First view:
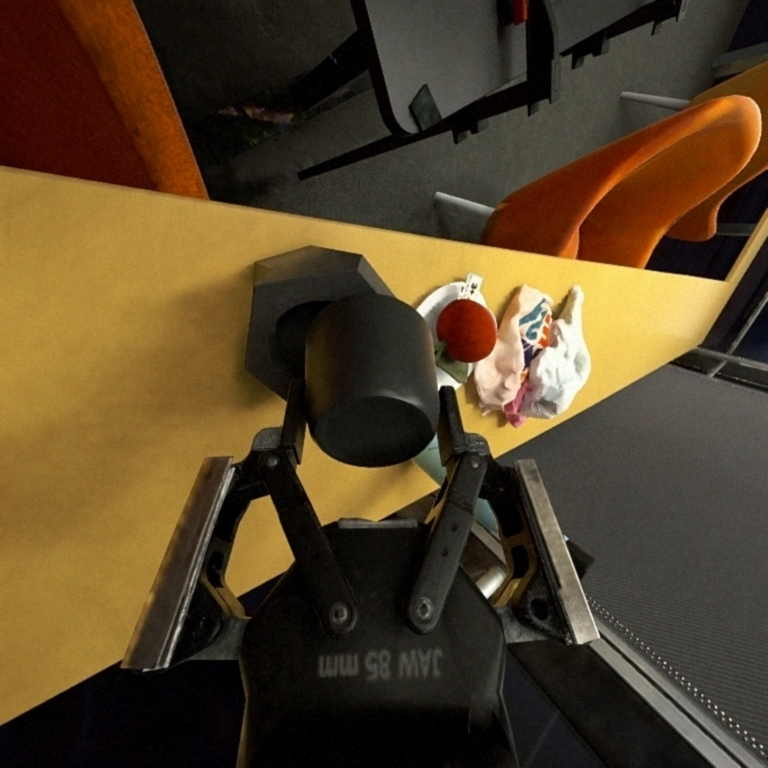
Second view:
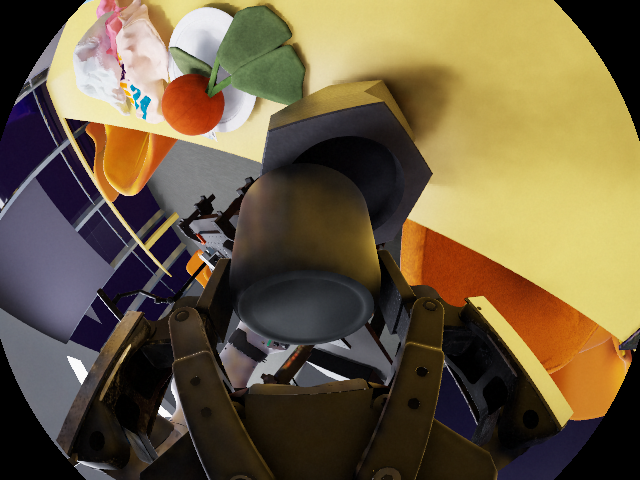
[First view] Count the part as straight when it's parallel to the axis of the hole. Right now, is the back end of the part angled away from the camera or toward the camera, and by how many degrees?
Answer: Away from the camera, 6 degrees

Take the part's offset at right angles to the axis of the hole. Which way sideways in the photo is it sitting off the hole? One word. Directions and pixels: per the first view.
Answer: right

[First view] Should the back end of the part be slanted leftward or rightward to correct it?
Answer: It should be slanted leftward.

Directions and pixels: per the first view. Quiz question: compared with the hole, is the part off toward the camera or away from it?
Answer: Toward it

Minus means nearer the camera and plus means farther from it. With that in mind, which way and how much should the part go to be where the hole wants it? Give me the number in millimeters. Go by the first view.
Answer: +16.7 mm

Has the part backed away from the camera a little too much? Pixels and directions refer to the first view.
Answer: No
